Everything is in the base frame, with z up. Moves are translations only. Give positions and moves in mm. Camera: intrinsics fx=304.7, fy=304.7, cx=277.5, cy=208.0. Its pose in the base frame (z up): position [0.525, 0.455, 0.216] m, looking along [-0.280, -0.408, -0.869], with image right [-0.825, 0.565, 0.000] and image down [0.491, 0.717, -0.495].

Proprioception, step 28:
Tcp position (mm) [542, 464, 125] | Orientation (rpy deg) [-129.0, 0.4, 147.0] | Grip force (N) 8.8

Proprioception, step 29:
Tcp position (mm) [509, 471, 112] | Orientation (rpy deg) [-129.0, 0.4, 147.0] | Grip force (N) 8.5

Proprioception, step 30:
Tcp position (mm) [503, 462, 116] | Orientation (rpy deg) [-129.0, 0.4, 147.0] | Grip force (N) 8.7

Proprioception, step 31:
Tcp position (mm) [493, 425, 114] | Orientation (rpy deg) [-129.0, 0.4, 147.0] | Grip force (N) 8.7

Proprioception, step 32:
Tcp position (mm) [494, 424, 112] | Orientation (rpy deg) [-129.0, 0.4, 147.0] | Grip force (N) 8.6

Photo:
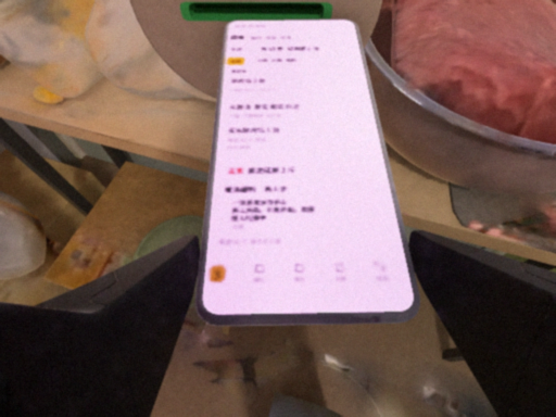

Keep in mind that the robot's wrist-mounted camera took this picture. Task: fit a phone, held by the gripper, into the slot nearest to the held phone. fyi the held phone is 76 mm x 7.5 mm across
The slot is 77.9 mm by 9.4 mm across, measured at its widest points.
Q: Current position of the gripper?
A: [494, 424, 112]
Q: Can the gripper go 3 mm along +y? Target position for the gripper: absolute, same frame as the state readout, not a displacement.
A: [494, 427, 112]
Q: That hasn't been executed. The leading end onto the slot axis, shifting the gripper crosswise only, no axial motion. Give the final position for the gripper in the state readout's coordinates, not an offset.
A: [511, 413, 115]
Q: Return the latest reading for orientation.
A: [-129.0, 0.4, 147.0]
